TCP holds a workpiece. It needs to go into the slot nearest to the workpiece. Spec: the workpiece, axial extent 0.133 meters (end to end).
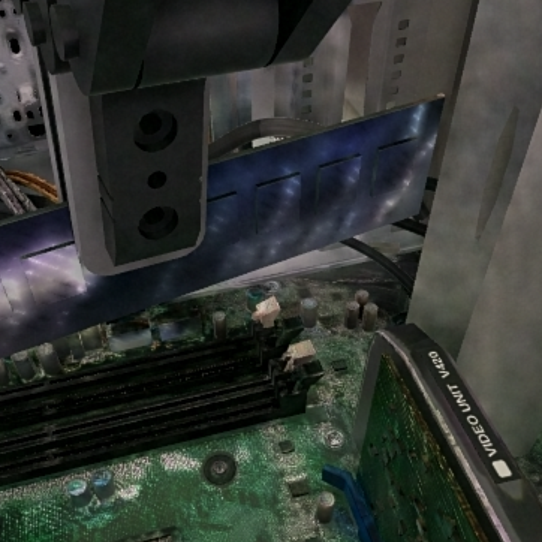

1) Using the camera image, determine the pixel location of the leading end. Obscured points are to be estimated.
[429, 158]

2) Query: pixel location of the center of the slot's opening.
[494, 179]

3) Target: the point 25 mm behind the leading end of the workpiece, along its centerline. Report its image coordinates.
[329, 190]

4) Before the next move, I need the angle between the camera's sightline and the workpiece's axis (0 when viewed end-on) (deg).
54.4

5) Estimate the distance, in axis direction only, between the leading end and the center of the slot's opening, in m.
0.0050

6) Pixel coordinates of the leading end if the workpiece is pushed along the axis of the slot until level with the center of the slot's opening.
[450, 154]

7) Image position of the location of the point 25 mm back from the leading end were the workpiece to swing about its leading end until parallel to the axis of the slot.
[319, 178]

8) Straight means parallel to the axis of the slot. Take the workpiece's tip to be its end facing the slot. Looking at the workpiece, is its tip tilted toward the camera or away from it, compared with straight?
away

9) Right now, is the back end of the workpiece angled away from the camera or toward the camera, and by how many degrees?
Toward the camera, 8.9 degrees

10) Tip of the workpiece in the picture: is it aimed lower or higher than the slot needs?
higher

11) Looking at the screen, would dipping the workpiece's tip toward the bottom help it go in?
Yes

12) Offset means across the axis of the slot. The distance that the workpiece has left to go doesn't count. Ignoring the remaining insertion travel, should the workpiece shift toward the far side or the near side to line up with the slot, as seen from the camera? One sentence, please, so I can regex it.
It should shift toward the near side.

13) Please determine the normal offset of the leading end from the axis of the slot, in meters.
0.0168
